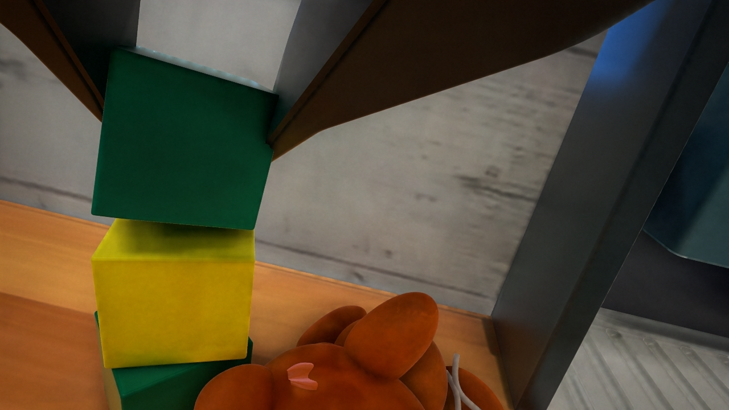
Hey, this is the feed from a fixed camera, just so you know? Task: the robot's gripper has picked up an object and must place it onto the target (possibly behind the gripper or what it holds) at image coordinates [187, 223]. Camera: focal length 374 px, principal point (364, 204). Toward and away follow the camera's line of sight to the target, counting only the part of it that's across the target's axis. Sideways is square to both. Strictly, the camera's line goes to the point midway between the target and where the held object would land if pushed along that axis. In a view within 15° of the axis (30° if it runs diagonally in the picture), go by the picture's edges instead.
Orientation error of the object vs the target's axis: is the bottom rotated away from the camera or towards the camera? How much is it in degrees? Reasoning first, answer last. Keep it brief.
If it were straight, the object would be seen about 64° from end-on
It's seen about 69° from end-on
Its top leans 69 - 64 = 5° away from the camera, so its bottom points towards the camera
So: 5° towards

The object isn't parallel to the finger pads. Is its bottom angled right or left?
right

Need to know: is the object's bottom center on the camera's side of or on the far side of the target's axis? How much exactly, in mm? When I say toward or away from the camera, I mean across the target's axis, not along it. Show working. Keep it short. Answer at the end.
Bottom at (176, 197), target at (187, 223)
Gap along the axis ≈ 5.3 mm
Pushed straight on, it lands at (176, 218)
Its miss has a component of 5.2 px away from the camera
Scale that way ≈ 2.11 px/mm
Offset = 5.2 / 2.11 = 2.5 mm
So: 2.5 mm to the far side

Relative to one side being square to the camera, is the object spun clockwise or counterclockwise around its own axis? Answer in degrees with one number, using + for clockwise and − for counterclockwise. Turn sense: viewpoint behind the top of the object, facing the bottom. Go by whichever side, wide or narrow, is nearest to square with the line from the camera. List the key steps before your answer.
Across its bottom, its midline runs from (99, 188) to (241, 205)
Square to the camera, that would run from (100, 185) to (242, 208)
So it's rolled about 6° counterclockwise
So: -6

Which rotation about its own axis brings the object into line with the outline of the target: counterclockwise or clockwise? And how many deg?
11° clockwise

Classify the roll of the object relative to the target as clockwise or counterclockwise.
counterclockwise
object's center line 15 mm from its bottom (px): (188, 133)
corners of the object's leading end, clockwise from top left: (105, 167), (230, 185), (254, 231), (89, 217)
